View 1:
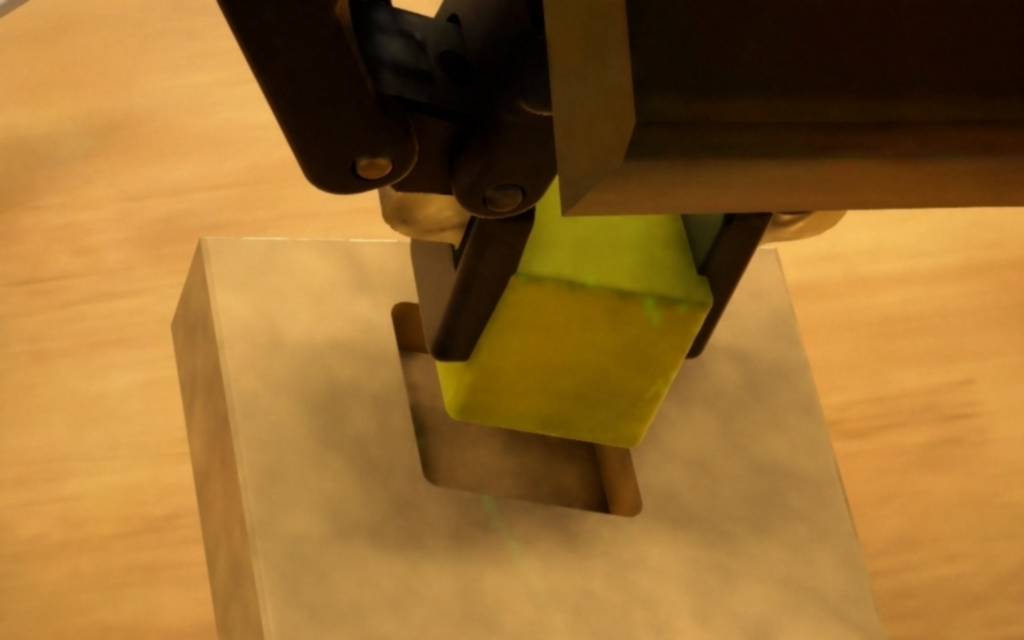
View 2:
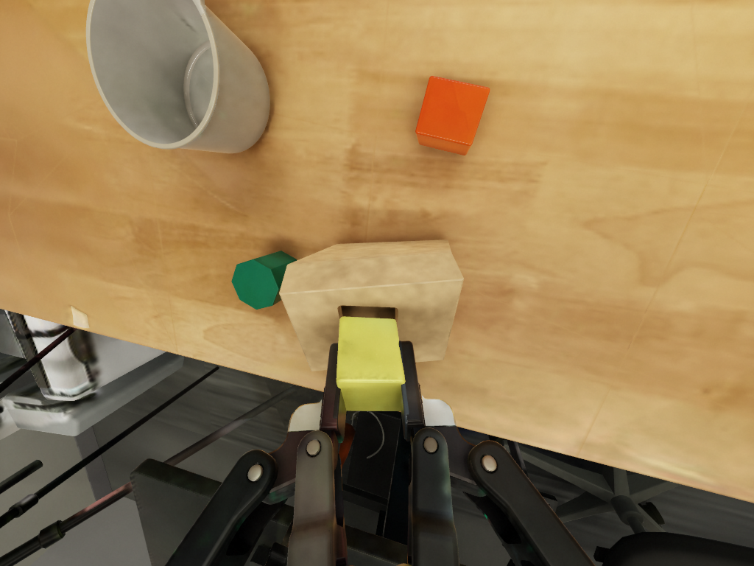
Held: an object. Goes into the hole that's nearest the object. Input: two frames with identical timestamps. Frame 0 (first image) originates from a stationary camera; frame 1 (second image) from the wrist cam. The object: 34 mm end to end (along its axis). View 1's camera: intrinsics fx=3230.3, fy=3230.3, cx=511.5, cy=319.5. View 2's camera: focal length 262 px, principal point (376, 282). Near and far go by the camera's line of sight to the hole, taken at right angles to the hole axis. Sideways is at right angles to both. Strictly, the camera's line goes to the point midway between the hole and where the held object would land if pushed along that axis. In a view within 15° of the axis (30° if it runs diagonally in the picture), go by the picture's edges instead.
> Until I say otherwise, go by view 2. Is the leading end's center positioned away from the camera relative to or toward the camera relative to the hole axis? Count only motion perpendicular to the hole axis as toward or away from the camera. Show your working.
View 2: leading end at (369, 334), hole at (369, 325)
View 1: leading end at (526, 354), hole at (515, 408)
Let g be the gap along the axis, d the offset away from view 2's camera, and s the offset to the right in view 2
s ≈ -0.3 mm
In view 2 it looks 4.6 mm out along the axis: 0.79 g + 0.62 d = 4.6
In view 1 it looks 7.5 mm out along the axis: 0.62 g - 0.67 d + 0.4 s = 7.5
Solving: g = 8.5 mm, d = -3.5 mm
Answer: Toward

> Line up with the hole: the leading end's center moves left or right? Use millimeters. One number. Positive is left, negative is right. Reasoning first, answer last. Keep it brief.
Leading end at (369, 334), hole at (369, 325)
Gap along the axis ≈ 8.6 mm
Pushed straight in, it lands at (368, 321)
Its miss has a component of 0.6 px left
Scale that way ≈ 1.79 px/mm
Offset = 0.6 / 1.79 = 0.3 mm
Answer: -0.3

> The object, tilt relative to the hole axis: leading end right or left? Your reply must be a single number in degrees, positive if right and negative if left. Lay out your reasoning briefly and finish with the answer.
Leading end at (369, 334)
30 mm back along its center line: (372, 389)
If it were straight, that would be at (373, 389)
The difference has a component of 0.9 px left
At about 2.24 px/mm, that's 0.9 / 2.24 = 0.4 mm
Its back end leans asin(0.4 / 30) = 1° that way, so its leading end points right
Answer: 1

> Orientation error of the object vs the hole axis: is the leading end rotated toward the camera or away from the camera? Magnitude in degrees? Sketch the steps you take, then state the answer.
Leading end at (369, 334)
30 mm back along its center line: (372, 389)
If it were straight, that would be at (373, 389)
The difference has a component of 0.4 px toward the camera
At about 1.03 px/mm, that's 0.4 / 1.03 = 0.4 mm
Its back end leans asin(0.4 / 30) = 1° that way, so its leading end points away from the camera
Answer: 1° away
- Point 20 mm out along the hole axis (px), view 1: (555, 327)
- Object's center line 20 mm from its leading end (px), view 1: (564, 269)
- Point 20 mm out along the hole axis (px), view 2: (371, 357)
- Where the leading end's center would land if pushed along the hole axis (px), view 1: (509, 388)
